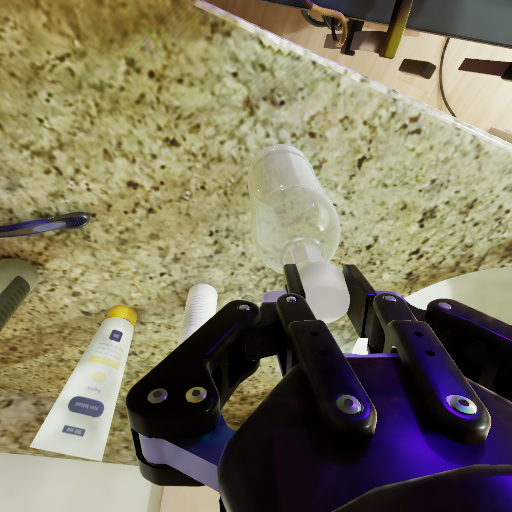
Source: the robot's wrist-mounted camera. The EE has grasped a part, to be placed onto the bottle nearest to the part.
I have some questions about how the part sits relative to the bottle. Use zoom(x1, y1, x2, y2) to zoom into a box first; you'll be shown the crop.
zoom(260, 220, 370, 330)
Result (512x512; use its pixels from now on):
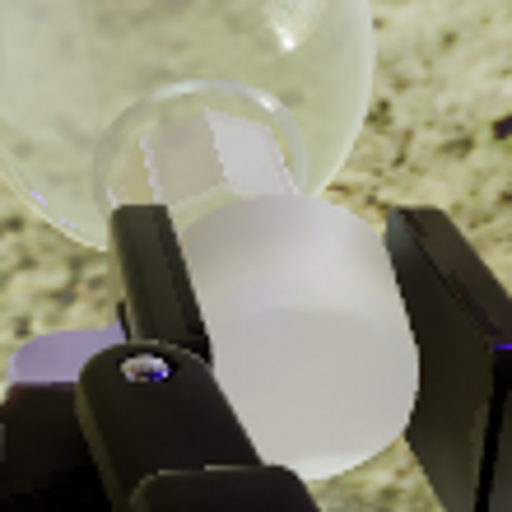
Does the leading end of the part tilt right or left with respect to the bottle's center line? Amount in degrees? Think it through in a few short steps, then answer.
Leading end at [270, 288]
10 mm back along its center line: [283, 346]
If it were straight, that would be at [289, 345]
The difference has a component of 6.3 px left
At about 9.05 px/mm, that's 6.3 / 9.05 = 0.7 mm
Its rear end leans asin(0.7 / 10) = 4° that way, so its leading end points right
Final answer: Right, 4 deg
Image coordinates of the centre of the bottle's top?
[224, 259]
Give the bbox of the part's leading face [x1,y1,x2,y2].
[151, 192, 391, 375]
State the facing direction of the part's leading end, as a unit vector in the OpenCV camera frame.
[0.02, -0.58, 0.81]
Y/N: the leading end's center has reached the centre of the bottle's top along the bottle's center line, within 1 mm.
No
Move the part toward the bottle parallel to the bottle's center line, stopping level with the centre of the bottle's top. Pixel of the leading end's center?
[263, 265]
